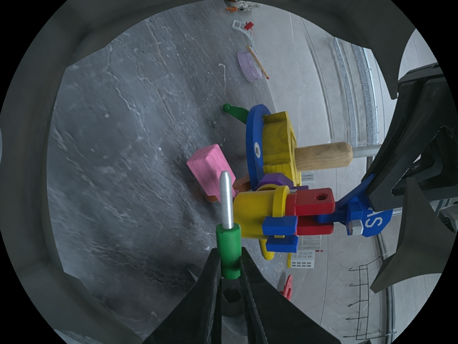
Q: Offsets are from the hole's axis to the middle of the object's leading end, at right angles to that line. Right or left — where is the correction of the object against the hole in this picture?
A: Left
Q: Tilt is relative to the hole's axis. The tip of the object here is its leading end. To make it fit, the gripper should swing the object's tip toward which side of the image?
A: Right
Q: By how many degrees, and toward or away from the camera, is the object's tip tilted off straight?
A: 4 degrees, toward the camera.
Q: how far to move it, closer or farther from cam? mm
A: farther, 3.4 mm
